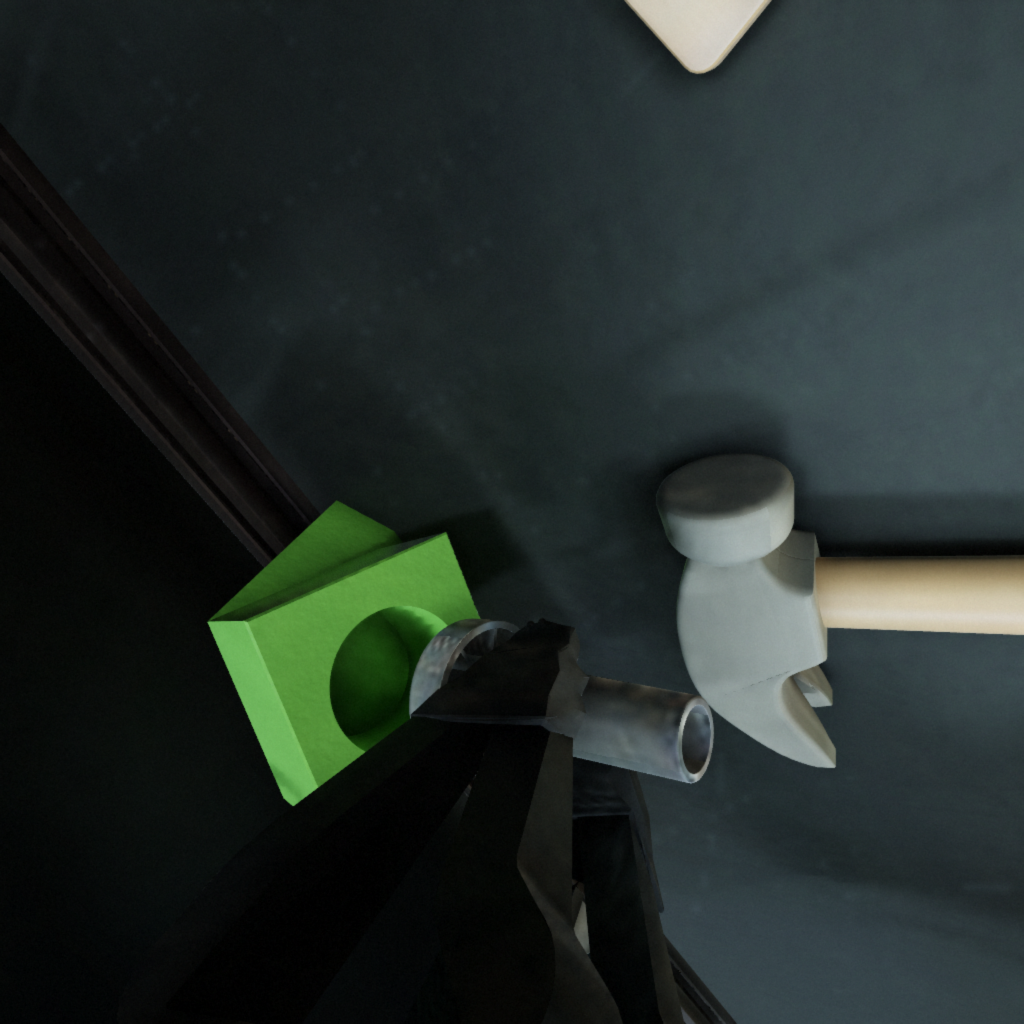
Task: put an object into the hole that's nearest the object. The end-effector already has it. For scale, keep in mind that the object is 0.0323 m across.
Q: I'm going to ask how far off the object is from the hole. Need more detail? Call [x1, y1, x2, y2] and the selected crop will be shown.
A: [180, 400, 760, 980]
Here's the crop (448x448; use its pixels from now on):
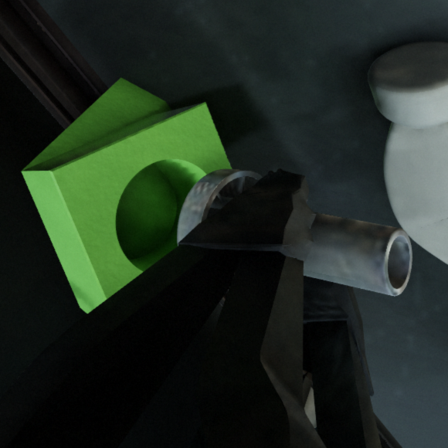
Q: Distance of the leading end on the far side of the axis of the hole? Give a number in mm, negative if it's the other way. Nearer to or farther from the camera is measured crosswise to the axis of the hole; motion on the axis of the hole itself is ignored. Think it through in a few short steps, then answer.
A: Leading end at (217,224), hole at (171,216)
Gap along the axis ≈ 14.2 mm
Pushed straight in, it lands at (194,220)
Its miss has a component of 23.4 px farther from the camera
Scale that way ≈ 2.9 px/mm
Offset = 23.4 / 2.9 = 8.1 mm
So: 8.1
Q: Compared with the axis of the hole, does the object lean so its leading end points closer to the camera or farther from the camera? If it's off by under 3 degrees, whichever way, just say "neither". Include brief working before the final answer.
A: If it were straight, the object would be seen about 30° from end-on
It's seen about 45° from end-on
Its rear end leans 45 - 30 = 15° farther from the camera, so its leading end points closer to the camera
So: Closer
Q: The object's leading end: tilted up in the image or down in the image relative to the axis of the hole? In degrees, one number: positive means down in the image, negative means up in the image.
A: -1
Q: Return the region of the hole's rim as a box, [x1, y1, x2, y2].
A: [115, 159, 220, 276]
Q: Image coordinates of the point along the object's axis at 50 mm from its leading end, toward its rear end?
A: (374,256)
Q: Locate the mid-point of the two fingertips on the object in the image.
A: (299,196)
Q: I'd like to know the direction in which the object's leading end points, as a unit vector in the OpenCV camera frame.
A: [-0.75, 0.04, 0.66]
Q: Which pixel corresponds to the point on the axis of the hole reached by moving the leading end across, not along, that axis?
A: (192,219)
